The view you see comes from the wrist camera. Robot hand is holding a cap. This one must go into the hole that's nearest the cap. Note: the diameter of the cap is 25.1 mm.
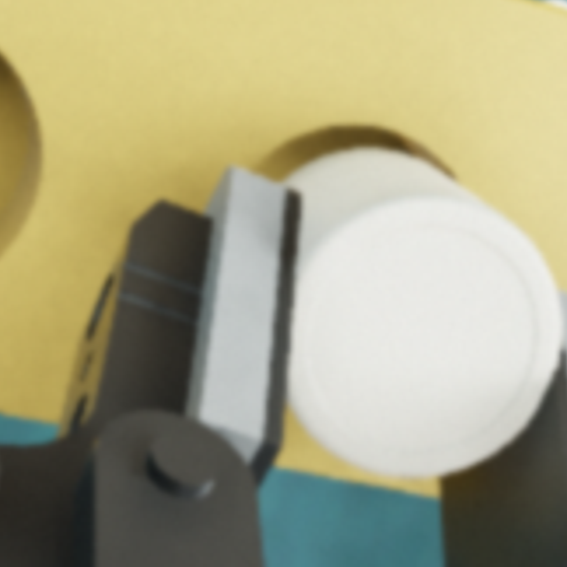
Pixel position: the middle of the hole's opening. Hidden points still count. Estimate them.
(347,262)
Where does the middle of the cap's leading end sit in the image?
(364,274)
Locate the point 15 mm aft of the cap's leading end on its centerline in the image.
(396,310)
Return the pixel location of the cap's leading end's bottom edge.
(364,396)
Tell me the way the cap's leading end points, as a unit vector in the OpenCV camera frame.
[-0.20, -0.27, 0.94]
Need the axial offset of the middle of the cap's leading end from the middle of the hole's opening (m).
0.0062
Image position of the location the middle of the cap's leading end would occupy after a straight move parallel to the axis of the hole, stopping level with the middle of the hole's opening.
(348,261)
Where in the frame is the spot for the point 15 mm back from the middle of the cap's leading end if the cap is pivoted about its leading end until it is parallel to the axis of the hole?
(407,310)
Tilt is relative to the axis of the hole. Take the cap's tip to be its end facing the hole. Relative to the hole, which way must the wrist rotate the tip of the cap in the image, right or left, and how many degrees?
Left, 4 degrees
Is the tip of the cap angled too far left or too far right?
Too far right
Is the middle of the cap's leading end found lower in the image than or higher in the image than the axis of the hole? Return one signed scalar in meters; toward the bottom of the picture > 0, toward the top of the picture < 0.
-0.0001
